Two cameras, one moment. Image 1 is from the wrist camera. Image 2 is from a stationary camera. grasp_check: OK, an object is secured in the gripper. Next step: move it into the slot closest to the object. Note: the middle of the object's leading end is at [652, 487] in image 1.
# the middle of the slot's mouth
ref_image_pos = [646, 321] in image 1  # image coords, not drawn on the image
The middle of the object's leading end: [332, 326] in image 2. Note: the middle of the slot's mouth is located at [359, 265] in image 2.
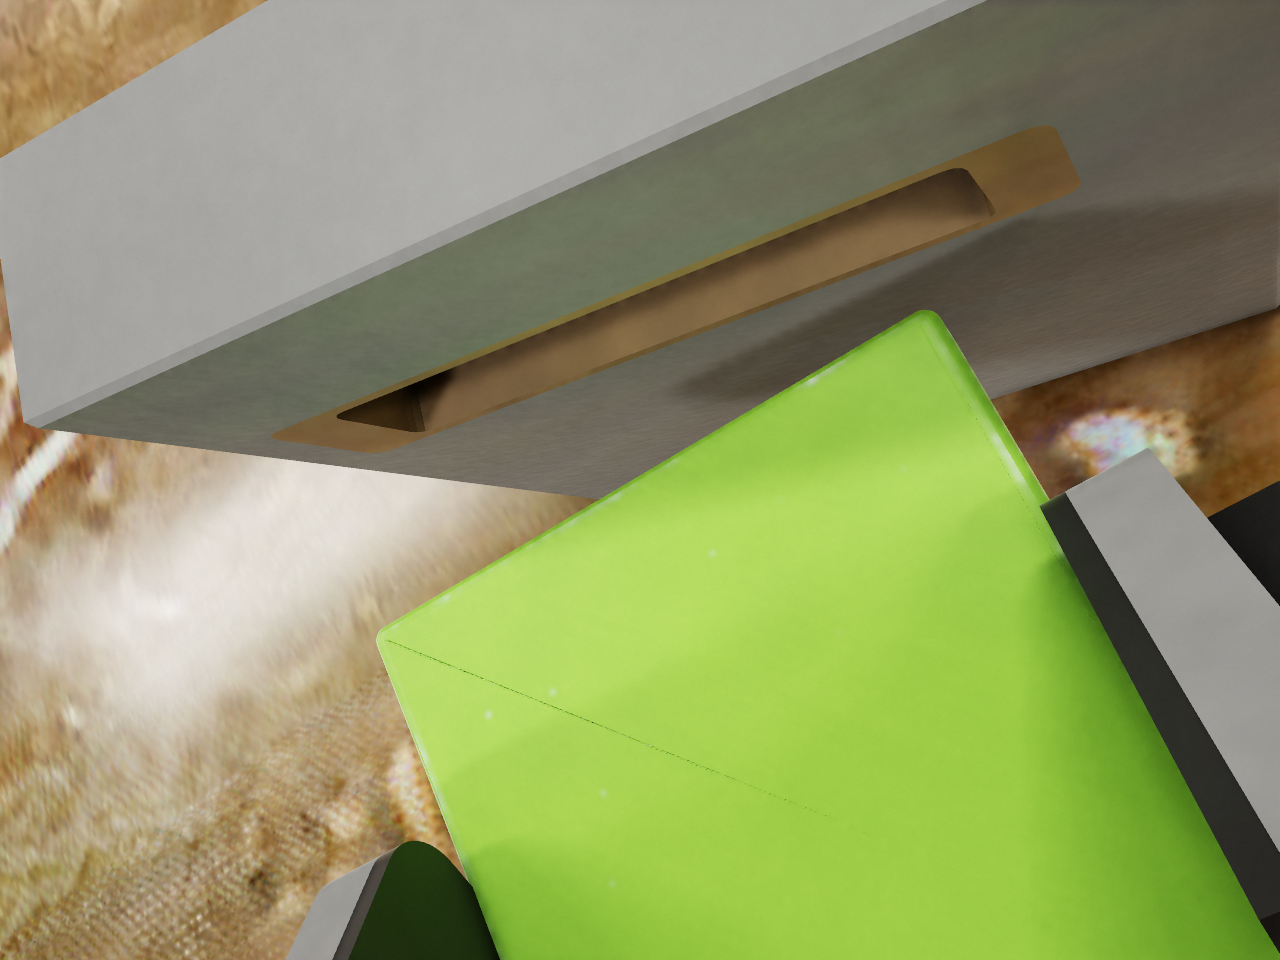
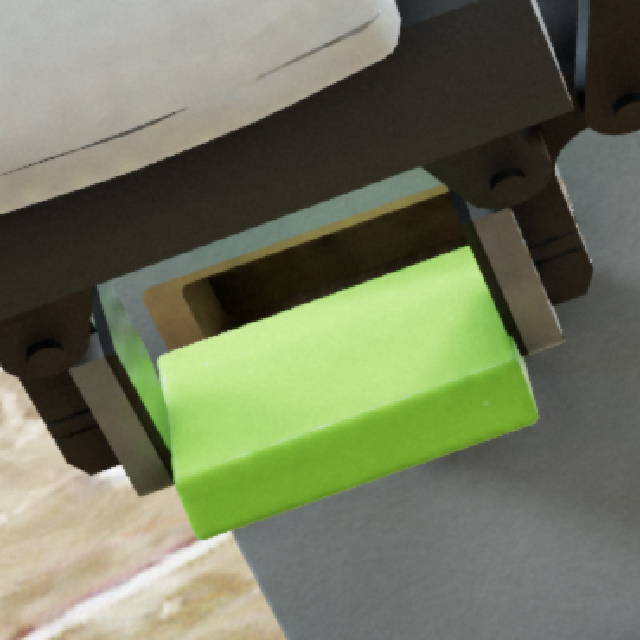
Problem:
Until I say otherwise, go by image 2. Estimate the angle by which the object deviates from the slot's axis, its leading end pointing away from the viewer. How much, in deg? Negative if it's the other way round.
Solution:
11
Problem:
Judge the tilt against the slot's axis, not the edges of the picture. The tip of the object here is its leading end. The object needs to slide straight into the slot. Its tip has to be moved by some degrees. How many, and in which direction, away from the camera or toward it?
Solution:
11 degrees, toward the camera.
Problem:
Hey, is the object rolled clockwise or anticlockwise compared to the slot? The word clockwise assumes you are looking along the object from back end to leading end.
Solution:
Clockwise
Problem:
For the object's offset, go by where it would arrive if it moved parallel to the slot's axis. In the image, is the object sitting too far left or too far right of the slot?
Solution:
Left
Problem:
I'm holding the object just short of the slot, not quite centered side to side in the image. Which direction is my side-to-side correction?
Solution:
Rightward.
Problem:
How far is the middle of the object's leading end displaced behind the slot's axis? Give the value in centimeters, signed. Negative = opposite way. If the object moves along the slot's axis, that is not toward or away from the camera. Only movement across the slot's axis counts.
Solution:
0.41
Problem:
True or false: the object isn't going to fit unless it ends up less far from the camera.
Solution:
True
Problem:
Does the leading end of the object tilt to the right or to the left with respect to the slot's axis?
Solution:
Left
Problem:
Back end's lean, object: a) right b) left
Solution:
a
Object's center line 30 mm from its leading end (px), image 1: [833, 871]
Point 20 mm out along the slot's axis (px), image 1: [710, 584]
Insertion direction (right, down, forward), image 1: [-0.23, -0.96, 0.19]
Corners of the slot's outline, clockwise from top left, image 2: [178, 286], [507, 170], [543, 243], [214, 357]
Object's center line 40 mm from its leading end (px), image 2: [350, 430]
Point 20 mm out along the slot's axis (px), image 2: [340, 332]
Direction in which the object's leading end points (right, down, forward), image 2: [-0.07, -0.36, 0.93]
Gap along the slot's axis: 1.16 cm
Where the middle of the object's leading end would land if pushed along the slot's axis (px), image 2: [343, 287]
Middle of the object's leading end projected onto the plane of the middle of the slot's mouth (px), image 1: [618, 343]
